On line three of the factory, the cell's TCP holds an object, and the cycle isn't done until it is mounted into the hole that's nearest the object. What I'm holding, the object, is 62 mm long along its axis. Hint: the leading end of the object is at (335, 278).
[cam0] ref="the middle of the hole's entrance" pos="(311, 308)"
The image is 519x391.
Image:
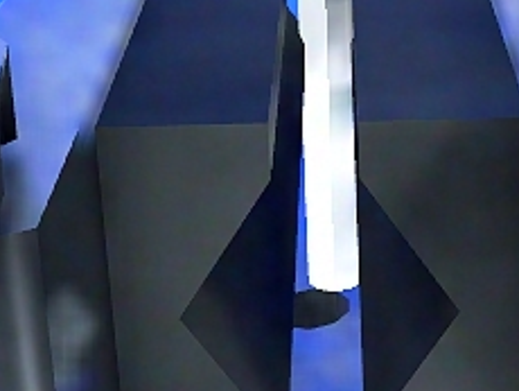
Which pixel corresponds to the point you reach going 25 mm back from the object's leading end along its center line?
(326, 18)
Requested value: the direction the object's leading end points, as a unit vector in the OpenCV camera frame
[0.02, 0.93, 0.37]
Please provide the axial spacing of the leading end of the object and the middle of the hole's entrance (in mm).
3.2 mm
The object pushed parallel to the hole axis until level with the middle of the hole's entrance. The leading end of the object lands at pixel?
(338, 307)
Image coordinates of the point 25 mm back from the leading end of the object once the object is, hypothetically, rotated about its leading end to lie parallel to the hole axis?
(305, 23)
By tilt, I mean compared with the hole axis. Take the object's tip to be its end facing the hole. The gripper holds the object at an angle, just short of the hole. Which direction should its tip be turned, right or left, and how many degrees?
Right, 4 degrees
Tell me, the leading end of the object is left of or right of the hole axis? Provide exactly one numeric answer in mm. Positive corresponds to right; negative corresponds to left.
2.5
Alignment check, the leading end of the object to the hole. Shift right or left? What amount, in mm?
Left, 2.5 mm
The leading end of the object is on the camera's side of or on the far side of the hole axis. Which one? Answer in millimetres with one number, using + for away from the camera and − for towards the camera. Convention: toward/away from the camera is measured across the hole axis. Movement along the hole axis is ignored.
-0.5
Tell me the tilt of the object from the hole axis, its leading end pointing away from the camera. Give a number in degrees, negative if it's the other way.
-2
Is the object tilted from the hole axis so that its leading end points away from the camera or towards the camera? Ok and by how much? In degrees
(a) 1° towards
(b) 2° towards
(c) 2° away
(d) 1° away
b
